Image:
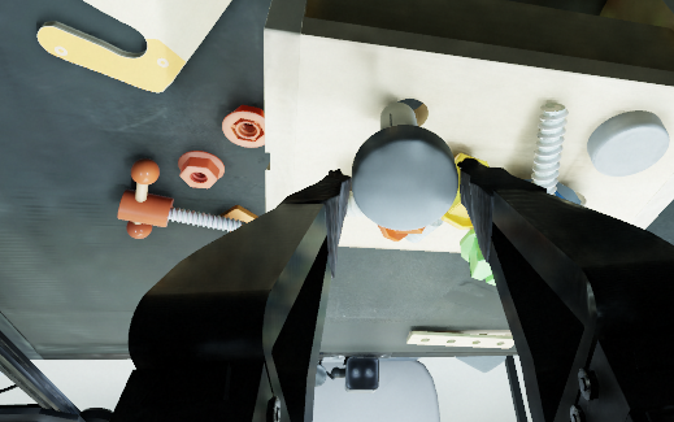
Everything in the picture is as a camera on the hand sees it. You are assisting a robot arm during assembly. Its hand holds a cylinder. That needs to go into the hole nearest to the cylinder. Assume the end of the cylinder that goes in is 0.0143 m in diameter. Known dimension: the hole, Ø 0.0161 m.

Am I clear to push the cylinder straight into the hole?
Not yet. Tilt the cylinder's back end 19 degrees farther from the camera, pivoting on its leading end. Move the cylinder 4.5 mm right and 1.9 mm farther from the camera. Then push it straight in.
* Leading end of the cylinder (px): [397, 118]
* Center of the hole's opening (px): [408, 114]
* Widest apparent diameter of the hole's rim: 40 px
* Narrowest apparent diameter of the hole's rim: 30 px
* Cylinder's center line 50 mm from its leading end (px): [404, 179]
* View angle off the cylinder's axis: 22 degrees
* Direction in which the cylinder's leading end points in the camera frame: [-0.07, -0.50, 0.87]
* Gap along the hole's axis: 4.1 mm
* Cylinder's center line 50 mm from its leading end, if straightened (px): [407, 219]
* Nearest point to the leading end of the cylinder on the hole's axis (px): [409, 121]
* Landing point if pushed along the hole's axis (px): [397, 112]
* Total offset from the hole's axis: 4.9 mm
